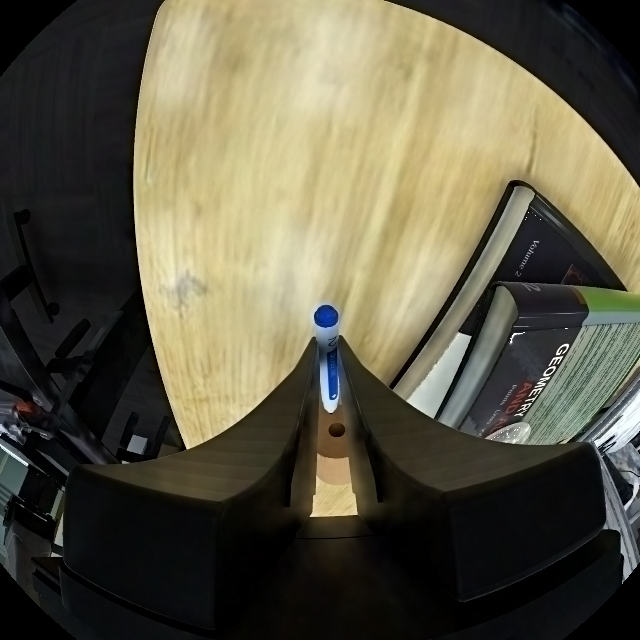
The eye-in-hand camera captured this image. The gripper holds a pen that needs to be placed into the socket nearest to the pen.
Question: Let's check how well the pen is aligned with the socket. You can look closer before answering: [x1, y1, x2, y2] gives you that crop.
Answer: [280, 360, 380, 460]
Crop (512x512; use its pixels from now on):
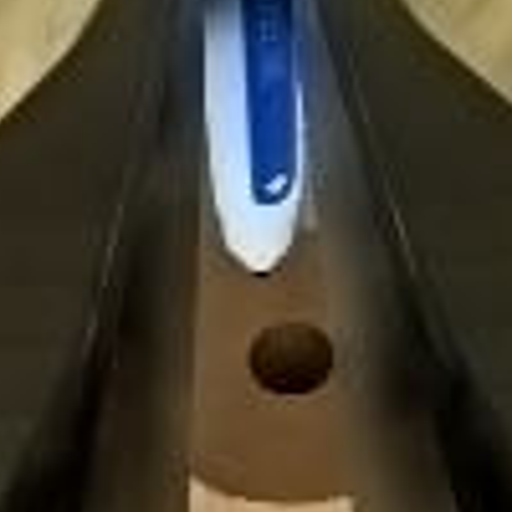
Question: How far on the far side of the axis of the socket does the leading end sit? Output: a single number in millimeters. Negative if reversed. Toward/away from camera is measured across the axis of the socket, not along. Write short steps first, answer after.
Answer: Leading end at (260, 273), socket at (291, 358)
Gap along the axis ≈ 6.8 mm
Pushed straight in, it lands at (262, 300)
Its miss has a component of 59.1 px away from the camera
Scale that way ≈ 6.21 px/mm
Offset = 59.1 / 6.21 = 9.5 mm
Answer: 9.5
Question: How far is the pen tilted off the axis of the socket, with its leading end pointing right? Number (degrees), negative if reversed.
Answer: -1
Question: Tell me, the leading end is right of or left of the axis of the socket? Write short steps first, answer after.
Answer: Leading end at (260, 273), socket at (291, 358)
Gap along the axis ≈ 6.8 mm
Pushed straight in, it lands at (262, 300)
Its miss has a component of 24.9 px left
Scale that way ≈ 7.48 px/mm
Offset = 24.9 / 7.48 = 3.3 mm
Answer: Left
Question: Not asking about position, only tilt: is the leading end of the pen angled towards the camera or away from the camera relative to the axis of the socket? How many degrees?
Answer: Away, 10 degrees
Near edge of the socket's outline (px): (294, 395)
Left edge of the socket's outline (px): (247, 361)
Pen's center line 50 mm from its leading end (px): (251, 72)
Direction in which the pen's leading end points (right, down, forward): [0.05, 0.69, 0.72]
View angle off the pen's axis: 25 degrees
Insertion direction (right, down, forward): [0.07, 0.80, 0.59]
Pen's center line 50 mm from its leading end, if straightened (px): (240, 11)
